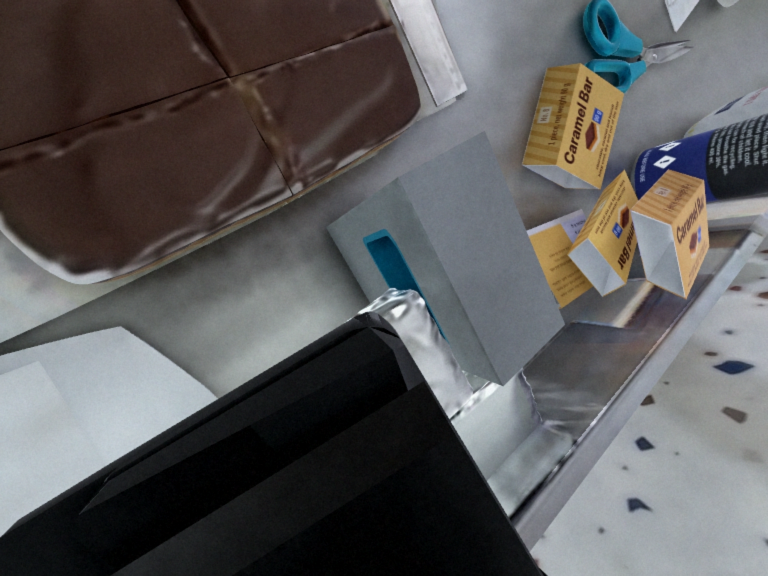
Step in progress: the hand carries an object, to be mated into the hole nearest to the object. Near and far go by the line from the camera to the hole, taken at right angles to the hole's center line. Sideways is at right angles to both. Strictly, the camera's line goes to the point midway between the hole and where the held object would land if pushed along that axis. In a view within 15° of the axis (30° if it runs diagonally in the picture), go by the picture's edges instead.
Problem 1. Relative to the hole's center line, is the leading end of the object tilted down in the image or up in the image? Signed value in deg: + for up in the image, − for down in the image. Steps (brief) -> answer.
Leading end at (435, 337)
10 mm back along its center line: (419, 351)
If it were straight, that would be at (419, 350)
The difference has a component of 0.1 px down in the image
At about 2.35 px/mm, that's 0.1 / 2.35 = 0.0 mm
Its tail end leans asin(0.0 / 10) = 0° that way
So: 0

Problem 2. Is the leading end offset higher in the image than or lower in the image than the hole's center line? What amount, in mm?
Lower, 25.0 mm

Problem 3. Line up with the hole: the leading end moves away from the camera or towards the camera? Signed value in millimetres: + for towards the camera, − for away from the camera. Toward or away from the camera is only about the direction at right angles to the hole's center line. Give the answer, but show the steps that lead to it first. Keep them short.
Leading end at (435, 337), hole at (405, 292)
Gap along the axis ≈ 5.0 mm
Pushed straight in, it lands at (443, 331)
Its miss has a component of 6.4 px towards the camera
Scale that way ≈ 0.85 px/mm
Offset = 6.4 / 0.85 = 7.5 mm
So: -7.5

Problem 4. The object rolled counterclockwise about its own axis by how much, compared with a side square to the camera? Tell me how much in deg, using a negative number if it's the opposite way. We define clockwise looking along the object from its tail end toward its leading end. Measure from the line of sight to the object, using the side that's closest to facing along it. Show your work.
Across its leading end, its midline runs from (407, 286) to (460, 383)
Square to the camera, that would run from (397, 291) to (477, 387)
So it's rolled about 30° clockwise
So: -30

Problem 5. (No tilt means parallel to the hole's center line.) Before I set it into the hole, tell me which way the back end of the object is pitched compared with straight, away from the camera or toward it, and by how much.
Away from the camera by 2°
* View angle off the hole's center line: 67°
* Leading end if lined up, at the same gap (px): (397, 297)
